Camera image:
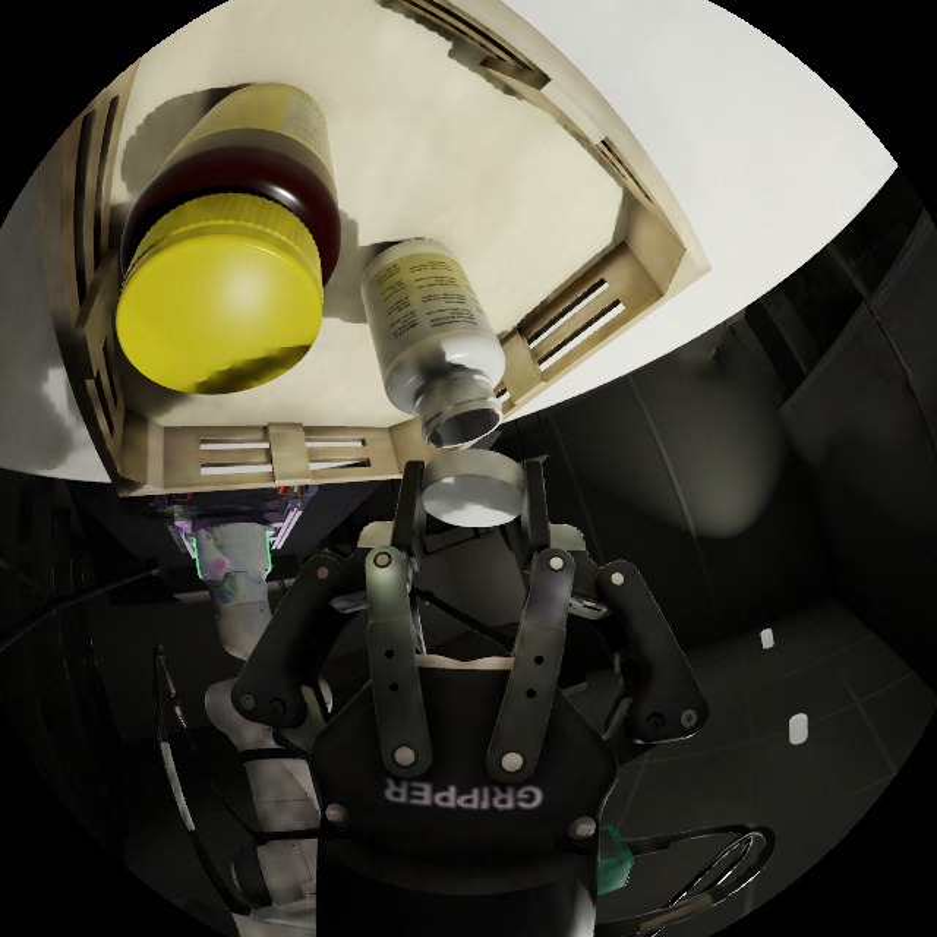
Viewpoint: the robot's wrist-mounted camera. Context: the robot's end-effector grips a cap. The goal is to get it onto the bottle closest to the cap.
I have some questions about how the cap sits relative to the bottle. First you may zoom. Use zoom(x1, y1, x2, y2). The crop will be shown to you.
zoom(360, 370, 580, 590)
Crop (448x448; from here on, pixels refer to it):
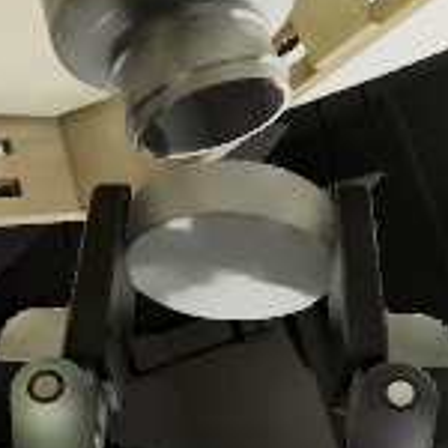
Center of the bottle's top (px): (214, 121)
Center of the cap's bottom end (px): (232, 224)
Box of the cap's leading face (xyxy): [128, 159, 337, 275]
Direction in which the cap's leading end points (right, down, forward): [0.06, -0.82, 0.57]
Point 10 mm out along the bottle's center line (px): (229, 163)
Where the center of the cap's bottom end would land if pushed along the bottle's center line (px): (195, 116)
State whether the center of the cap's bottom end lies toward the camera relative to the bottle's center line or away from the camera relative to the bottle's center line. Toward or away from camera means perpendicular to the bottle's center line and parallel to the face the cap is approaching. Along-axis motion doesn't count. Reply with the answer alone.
Toward
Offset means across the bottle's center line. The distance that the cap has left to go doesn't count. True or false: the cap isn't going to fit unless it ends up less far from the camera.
False
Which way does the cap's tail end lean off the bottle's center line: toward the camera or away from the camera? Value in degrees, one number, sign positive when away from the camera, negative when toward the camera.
-21
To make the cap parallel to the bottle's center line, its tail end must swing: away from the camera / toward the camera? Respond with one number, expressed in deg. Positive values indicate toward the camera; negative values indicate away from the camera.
-21
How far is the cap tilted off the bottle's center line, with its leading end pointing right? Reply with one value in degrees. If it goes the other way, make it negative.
18
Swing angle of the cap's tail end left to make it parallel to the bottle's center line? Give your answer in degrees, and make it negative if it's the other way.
-18
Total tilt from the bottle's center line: 28°
